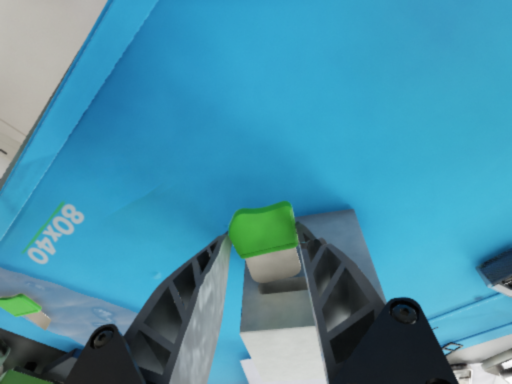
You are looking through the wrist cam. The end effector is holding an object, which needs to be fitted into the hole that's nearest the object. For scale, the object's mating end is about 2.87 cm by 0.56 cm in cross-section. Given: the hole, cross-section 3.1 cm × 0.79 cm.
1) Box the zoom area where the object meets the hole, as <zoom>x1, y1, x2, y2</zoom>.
<zoom>220, 170, 380, 330</zoom>
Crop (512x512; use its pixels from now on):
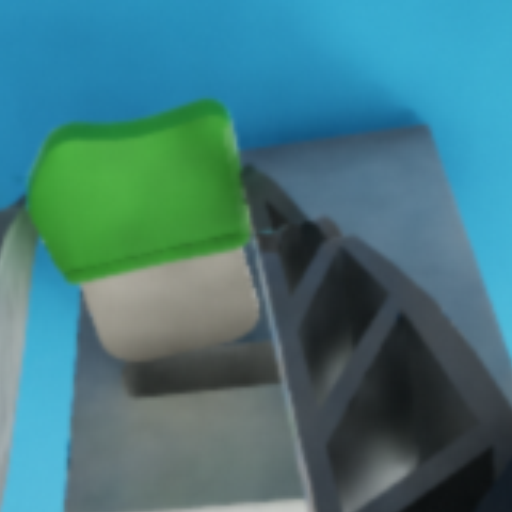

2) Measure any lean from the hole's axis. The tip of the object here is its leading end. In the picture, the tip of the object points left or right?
right

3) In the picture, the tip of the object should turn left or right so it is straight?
left

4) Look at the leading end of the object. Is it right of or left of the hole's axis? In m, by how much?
Left, 0.0040 m

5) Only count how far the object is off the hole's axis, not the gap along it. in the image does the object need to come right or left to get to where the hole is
right

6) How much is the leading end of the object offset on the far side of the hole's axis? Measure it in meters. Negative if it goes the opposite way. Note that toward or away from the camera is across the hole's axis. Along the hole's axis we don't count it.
+0.0041

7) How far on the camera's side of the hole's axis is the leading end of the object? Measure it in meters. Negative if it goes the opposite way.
-0.0041

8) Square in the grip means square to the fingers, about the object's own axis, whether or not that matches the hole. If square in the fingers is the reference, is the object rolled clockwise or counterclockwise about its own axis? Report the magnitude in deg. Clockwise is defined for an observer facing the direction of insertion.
Counterclockwise, 6°

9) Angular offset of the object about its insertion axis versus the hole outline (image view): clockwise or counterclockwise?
counterclockwise

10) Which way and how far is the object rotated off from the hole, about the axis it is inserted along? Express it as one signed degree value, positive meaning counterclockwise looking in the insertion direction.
+6°

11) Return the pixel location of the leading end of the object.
(188, 350)

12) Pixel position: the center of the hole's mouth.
(219, 367)

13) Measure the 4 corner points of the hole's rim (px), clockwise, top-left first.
(121, 356), (317, 335), (324, 378), (120, 400)

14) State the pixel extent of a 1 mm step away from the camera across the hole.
5.5

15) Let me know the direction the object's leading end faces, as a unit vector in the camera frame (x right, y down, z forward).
[0.24, 0.78, 0.58]

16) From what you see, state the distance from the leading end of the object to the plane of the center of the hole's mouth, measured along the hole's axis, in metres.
0.0005 m

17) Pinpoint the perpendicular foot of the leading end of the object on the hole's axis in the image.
(218, 365)

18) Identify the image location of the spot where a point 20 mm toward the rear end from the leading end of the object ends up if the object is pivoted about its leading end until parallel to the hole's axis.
(164, 266)

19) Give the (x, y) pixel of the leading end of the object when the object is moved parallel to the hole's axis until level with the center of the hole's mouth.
(188, 352)
